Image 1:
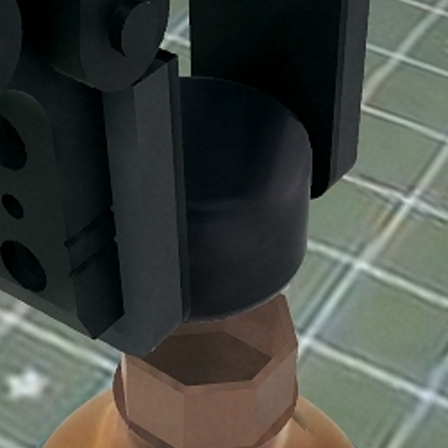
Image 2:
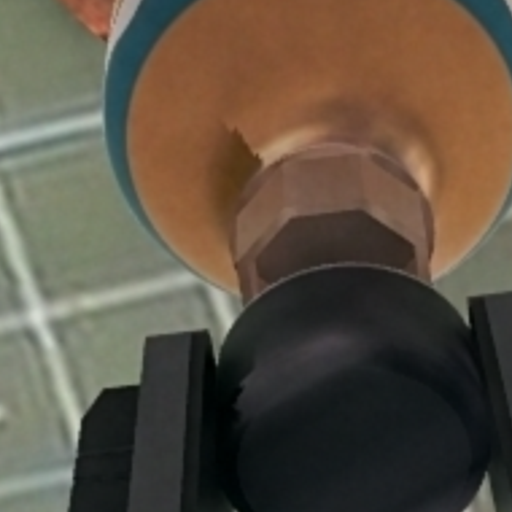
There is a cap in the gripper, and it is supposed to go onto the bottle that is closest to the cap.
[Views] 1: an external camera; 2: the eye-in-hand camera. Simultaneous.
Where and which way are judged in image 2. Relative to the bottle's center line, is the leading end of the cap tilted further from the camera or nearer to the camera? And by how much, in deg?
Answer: 4° nearer
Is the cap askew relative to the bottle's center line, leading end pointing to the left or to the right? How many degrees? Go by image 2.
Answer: 0°
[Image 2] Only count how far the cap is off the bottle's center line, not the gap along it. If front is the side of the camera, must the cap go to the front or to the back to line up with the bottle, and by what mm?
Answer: To the front, 3.0 mm.
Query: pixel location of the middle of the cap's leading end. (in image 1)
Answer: [190, 250]
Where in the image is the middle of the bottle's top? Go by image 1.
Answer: [207, 327]
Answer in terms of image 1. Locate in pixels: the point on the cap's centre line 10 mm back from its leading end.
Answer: [187, 187]
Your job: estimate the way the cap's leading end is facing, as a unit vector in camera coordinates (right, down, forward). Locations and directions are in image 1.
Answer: [-0.02, 0.74, 0.67]
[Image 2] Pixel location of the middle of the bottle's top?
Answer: [337, 286]
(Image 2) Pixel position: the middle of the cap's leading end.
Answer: [347, 363]
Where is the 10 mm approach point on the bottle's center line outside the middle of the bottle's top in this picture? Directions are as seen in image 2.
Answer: [340, 330]
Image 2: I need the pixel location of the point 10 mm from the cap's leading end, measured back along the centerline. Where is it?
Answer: [351, 418]
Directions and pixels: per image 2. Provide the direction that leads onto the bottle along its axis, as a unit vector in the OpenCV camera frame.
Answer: [-0.07, -0.43, 0.90]
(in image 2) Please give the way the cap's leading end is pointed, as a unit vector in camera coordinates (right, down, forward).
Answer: [-0.07, -0.49, 0.87]
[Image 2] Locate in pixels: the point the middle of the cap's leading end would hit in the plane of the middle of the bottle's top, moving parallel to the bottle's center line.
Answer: [342, 307]
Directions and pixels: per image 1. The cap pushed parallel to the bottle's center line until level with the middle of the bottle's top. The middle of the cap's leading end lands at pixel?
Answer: [188, 318]
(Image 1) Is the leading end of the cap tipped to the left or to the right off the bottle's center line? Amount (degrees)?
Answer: 3° right
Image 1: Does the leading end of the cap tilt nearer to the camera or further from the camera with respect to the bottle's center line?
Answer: nearer
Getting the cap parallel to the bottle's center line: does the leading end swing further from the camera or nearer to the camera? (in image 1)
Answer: further
